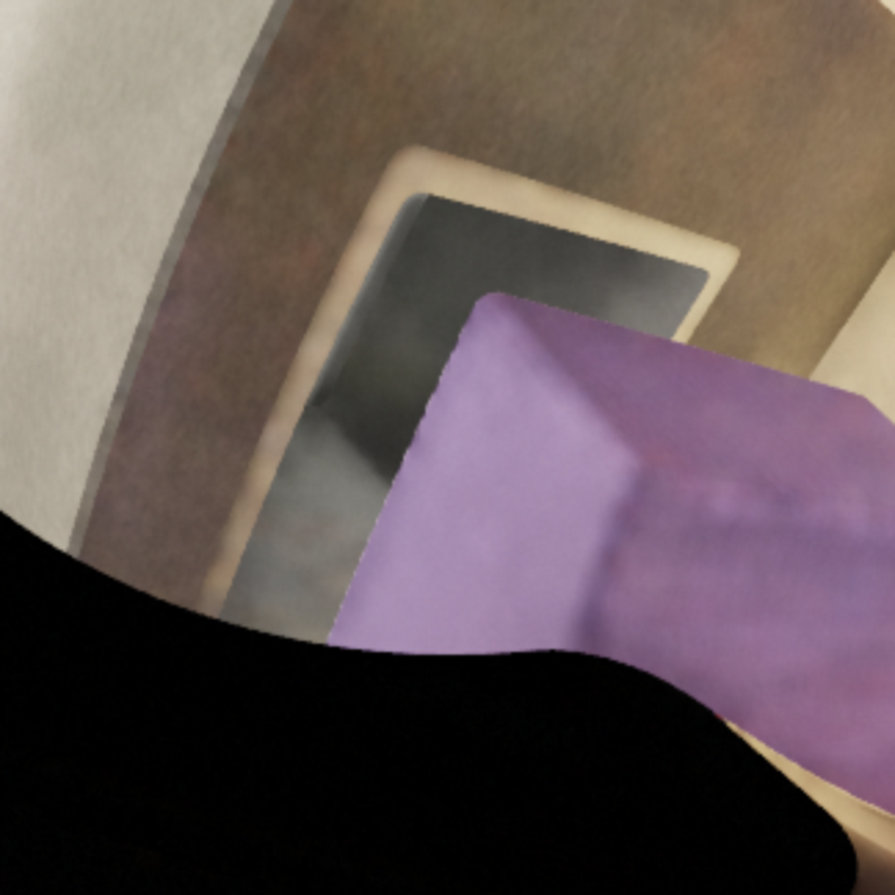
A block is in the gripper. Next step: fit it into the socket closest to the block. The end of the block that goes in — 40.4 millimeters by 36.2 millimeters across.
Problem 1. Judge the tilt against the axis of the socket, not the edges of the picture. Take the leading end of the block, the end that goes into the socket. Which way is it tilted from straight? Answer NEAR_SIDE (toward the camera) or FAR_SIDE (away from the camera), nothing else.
FAR_SIDE
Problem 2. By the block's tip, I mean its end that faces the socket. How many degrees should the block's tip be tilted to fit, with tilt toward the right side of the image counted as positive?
-7.7°
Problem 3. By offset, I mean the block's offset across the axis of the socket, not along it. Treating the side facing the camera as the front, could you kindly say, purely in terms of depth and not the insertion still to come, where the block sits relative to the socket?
In front of it
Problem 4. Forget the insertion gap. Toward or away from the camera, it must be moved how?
Away from the camera
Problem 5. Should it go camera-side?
No.
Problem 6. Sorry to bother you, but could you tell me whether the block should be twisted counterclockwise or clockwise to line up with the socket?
Clockwise
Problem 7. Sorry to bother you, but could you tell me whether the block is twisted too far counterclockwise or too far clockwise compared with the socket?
Counterclockwise
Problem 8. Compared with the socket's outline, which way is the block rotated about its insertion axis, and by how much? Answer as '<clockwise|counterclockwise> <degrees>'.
counterclockwise 2.6
